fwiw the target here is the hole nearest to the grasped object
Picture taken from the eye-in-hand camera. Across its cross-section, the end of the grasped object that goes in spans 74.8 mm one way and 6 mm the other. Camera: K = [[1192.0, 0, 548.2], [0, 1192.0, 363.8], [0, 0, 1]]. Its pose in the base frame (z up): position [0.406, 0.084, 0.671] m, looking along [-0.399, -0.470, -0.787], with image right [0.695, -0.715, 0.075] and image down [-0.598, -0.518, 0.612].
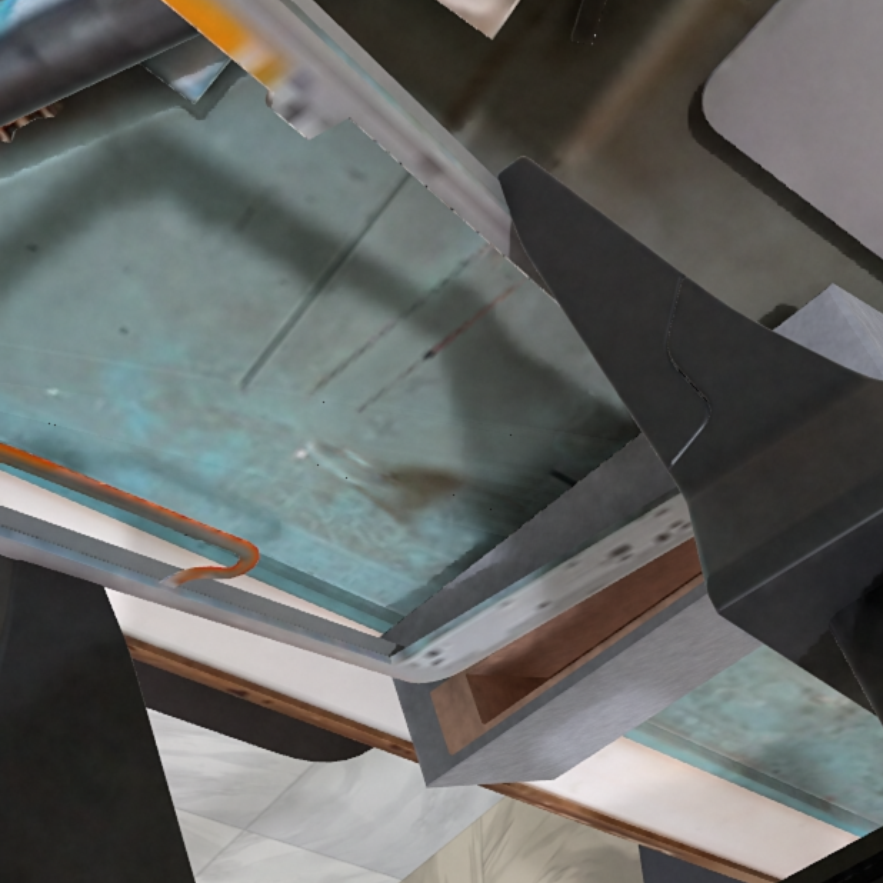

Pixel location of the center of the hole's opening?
(624, 593)

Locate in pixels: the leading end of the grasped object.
(597, 574)

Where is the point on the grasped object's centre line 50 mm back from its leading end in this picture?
(431, 484)

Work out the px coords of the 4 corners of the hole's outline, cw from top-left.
(465, 674), (784, 442), (814, 495), (483, 725)

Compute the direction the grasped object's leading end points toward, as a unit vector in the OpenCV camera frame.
[0.50, 0.39, 0.78]

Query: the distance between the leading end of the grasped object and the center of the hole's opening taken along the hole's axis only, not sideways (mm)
9.5 mm

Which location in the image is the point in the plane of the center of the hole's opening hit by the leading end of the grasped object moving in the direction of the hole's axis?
(629, 579)

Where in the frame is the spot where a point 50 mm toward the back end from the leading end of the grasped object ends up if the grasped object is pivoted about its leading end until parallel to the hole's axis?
(387, 543)

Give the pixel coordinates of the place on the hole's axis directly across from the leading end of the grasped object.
(592, 588)

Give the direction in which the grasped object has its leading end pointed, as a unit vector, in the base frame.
[-0.20, -0.92, -0.34]

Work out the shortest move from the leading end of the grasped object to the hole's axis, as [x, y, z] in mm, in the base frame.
[-2.1, -0.6, 1.3]

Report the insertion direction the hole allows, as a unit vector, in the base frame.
[0.00, -0.91, -0.41]

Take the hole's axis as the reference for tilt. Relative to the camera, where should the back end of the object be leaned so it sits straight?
Away from the camera

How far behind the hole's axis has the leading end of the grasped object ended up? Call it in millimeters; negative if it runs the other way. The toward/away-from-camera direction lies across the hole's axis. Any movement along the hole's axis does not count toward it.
-0.8

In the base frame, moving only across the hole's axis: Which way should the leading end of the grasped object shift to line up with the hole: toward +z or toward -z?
+z

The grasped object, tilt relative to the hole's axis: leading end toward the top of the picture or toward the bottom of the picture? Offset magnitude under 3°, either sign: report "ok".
Down
